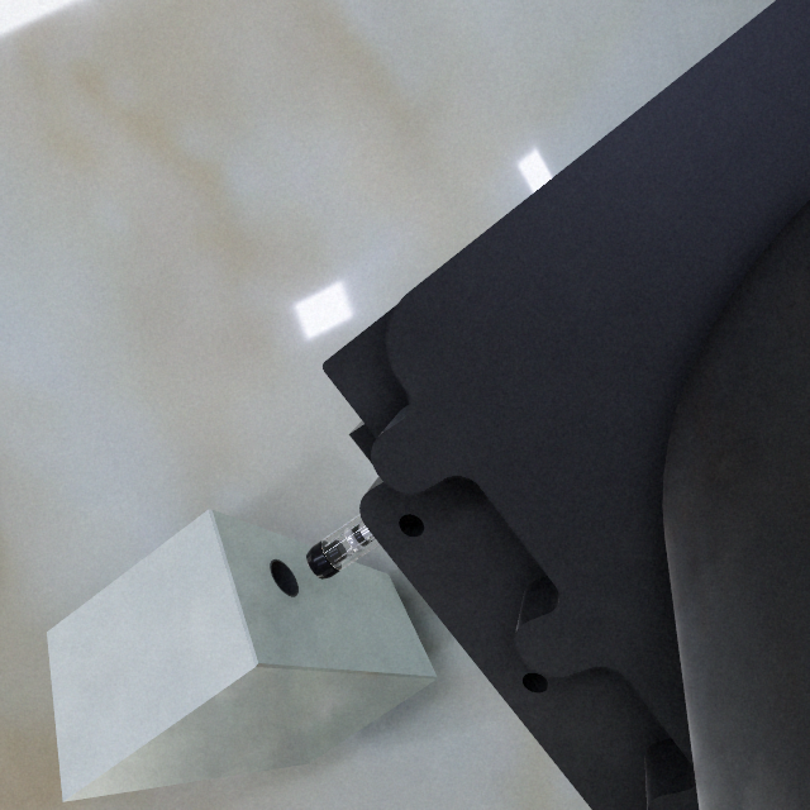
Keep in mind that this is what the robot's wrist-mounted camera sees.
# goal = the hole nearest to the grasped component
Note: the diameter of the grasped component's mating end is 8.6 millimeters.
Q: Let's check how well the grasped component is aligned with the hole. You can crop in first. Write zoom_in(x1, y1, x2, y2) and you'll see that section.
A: zoom_in(240, 500, 370, 630)
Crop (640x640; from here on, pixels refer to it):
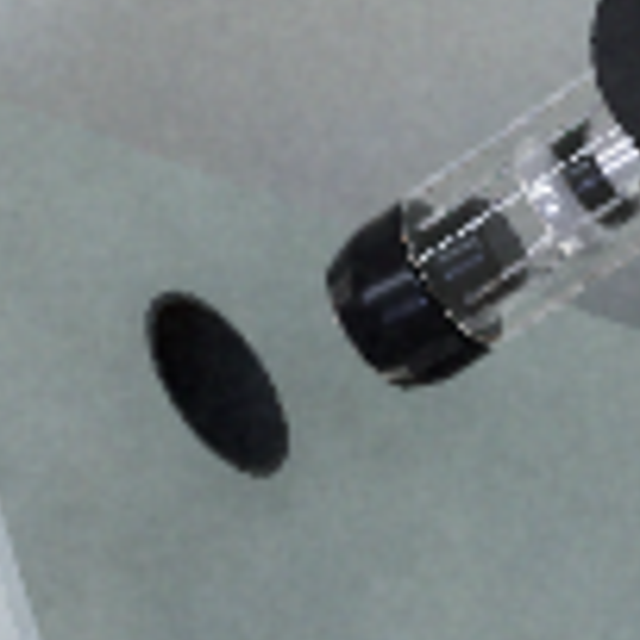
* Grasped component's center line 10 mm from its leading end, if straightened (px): [530, 211]
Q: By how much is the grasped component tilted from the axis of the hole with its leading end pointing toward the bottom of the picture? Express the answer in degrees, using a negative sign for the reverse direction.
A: -2
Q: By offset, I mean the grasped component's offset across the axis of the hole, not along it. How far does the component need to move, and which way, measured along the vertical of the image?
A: 2.0 mm toward the top
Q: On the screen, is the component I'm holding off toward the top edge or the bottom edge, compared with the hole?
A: bottom
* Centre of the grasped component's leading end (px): [369, 325]
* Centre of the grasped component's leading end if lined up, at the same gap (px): [335, 298]
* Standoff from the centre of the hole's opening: 7.3 mm
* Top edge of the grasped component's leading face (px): [324, 254]
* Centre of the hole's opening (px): [218, 382]
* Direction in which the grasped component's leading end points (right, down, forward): [-0.81, 0.57, 0.11]
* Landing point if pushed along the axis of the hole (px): [253, 408]
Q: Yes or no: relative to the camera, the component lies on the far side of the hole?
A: Yes
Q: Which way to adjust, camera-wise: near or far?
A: Near.
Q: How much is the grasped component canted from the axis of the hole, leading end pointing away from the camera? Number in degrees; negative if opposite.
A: -2
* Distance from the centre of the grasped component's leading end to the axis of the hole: 2.5 mm
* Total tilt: 2°
